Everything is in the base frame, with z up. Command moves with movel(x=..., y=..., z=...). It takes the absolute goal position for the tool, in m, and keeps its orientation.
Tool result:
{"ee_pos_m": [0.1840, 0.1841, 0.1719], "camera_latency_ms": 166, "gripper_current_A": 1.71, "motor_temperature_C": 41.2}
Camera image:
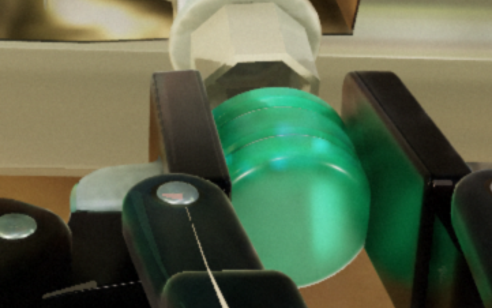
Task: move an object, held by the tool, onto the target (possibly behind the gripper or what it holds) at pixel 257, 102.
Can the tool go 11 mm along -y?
movel(x=0.1840, y=0.1731, z=0.1719)

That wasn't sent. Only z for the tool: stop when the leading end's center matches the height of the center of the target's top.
movel(x=0.1840, y=0.1841, z=0.1637)
